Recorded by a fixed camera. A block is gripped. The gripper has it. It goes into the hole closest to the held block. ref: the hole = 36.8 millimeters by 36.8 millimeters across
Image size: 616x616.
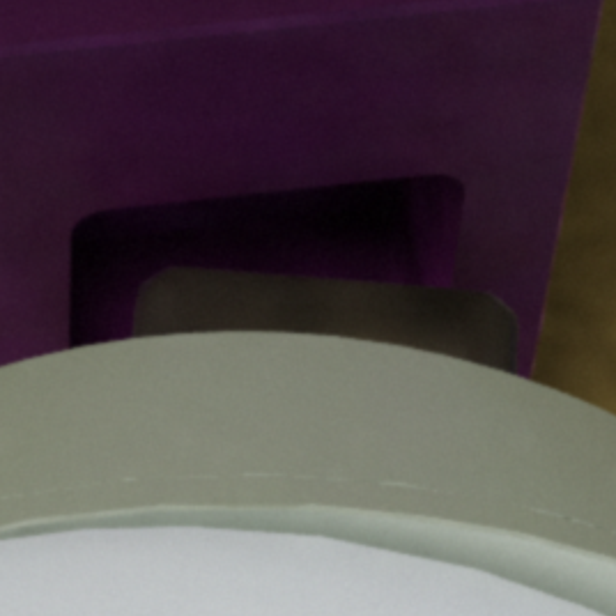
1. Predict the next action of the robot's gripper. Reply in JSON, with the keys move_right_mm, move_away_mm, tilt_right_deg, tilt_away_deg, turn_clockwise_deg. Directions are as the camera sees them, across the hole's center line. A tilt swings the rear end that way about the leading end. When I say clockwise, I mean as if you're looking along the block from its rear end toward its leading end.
{"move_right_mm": -4.1, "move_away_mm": 0.8, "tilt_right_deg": 12, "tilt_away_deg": 4, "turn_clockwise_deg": -1}
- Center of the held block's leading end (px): x=318, y=369
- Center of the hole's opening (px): x=261, y=300
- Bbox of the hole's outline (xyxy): [68, 170, 468, 422]
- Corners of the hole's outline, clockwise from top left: x=70, y=213, x=468, y=170, x=436, y=380, x=68, y=422
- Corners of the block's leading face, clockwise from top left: x=145, y=252, x=516, y=281, x=479, y=478, x=134, y=450
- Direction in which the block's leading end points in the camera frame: [0.06, -0.84, 0.54]
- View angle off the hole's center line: 58°
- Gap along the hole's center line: 9.1 mm
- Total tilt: 13°
